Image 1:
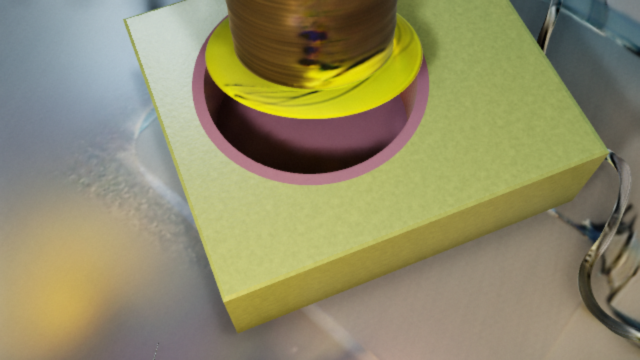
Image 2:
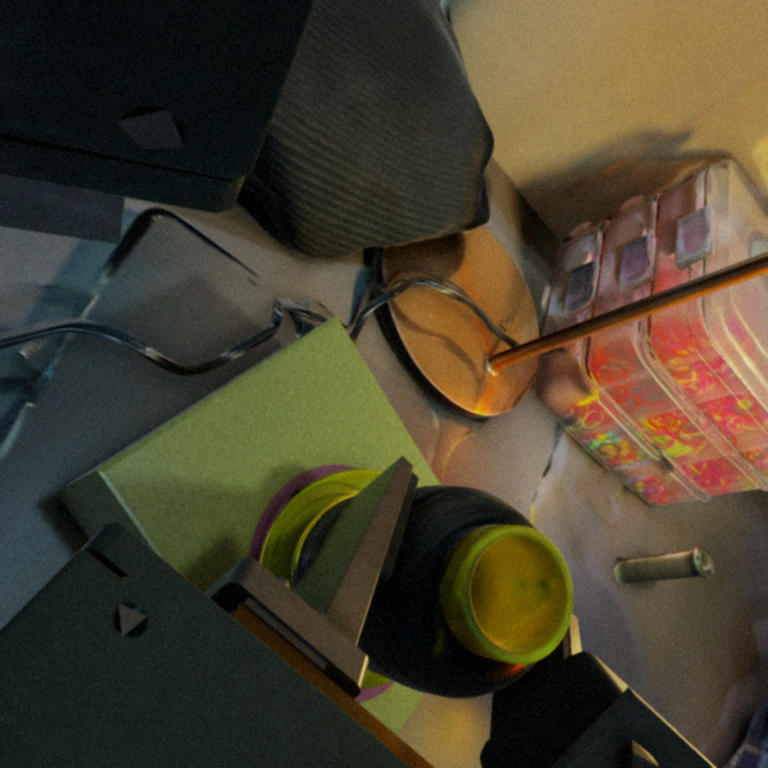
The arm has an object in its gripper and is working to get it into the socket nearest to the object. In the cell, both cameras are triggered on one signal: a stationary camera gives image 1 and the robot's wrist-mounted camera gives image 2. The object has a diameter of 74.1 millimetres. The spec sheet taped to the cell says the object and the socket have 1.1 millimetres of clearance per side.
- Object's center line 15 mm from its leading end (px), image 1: [313, 12]
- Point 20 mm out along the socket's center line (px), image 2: [383, 574]
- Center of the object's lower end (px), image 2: [363, 574]
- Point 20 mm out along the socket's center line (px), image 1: [309, 44]
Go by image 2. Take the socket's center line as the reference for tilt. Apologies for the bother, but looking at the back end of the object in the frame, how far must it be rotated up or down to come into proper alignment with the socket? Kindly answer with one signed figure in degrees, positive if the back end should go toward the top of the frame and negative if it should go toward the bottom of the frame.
+4°
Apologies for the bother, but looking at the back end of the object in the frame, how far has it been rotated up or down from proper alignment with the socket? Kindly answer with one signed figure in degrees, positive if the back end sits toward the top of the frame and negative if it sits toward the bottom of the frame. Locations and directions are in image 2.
-4°
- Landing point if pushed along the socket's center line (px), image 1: [314, 71]
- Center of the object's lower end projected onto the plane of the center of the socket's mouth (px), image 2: [341, 577]
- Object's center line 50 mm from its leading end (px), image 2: [424, 580]
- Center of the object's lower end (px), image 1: [314, 50]
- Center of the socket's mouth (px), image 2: [348, 578]
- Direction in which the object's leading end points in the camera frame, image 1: [0.01, 0.71, 0.71]
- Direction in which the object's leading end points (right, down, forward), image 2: [-0.38, 0.22, 0.90]
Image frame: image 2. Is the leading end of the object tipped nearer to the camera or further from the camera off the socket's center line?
Further
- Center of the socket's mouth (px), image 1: [310, 78]
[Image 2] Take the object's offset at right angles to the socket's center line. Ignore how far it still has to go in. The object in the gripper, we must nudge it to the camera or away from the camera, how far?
Away from the camera, 3 mm.
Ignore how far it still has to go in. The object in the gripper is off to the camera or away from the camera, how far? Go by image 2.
To the camera, 3 mm.
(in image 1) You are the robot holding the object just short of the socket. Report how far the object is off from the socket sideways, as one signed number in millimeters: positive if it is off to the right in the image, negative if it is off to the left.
+1 mm
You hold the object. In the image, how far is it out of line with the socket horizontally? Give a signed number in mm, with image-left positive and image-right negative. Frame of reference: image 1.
-1 mm
